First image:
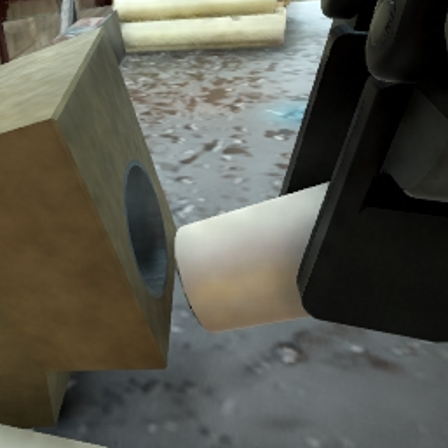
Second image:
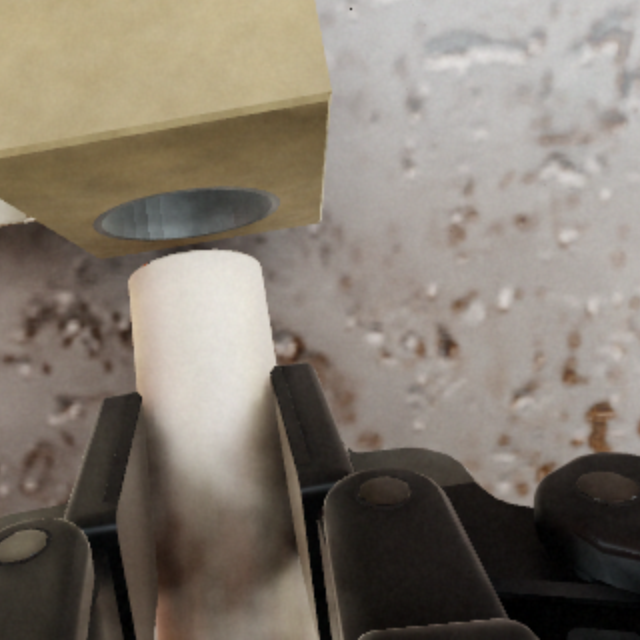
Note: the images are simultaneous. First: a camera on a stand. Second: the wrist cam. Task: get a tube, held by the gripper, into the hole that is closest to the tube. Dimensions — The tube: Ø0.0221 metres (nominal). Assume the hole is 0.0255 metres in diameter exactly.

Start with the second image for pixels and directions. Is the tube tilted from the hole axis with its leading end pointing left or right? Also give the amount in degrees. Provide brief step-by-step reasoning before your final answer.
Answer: Leading end at (195, 273)
50 mm back along its center line: (234, 606)
If it were straight, that would be at (238, 594)
The difference has a component of 4.8 px left
At about 6.85 px/mm, that's 4.8 / 6.85 = 0.7 mm
Its rear end leans asin(0.7 / 50) = 1° that way, so its leading end points right
Answer: 1 degree right
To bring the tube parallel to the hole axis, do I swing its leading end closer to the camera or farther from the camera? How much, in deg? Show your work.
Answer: If it were straight, the tube would be seen about 80° from end-on
It's seen about 70° from end-on
Its rear end leans 80 - 70 = 10° closer to the camera, so its leading end points farther from the camera
Answer: 10 degrees closer
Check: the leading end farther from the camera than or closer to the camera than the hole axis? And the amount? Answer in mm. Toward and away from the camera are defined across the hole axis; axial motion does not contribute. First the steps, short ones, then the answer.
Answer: The second image: leading end at (195, 273), hole at (188, 216)
The first image: leading end at (196, 278), hole at (148, 227)
Let g be the gap along the axis, d the offset away from the second image's camera, and s the offset to the right in the second image
s ≈ -0.1 mm
In the second image it looks 9.6 mm out along the axis: 0.97 g + 0.26 d = 9.6
In the first image it looks 11.9 mm across the axis (down is positive): 0.87 d - 0.49 s = 11.9
Solving: g = 6.2 mm, d = 13.6 mm
Answer: 13.6 mm farther
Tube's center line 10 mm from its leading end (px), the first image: (246, 266)
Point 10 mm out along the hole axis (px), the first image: (199, 219)
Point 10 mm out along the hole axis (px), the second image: (196, 281)
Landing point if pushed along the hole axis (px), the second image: (190, 237)
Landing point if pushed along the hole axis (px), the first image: (166, 281)
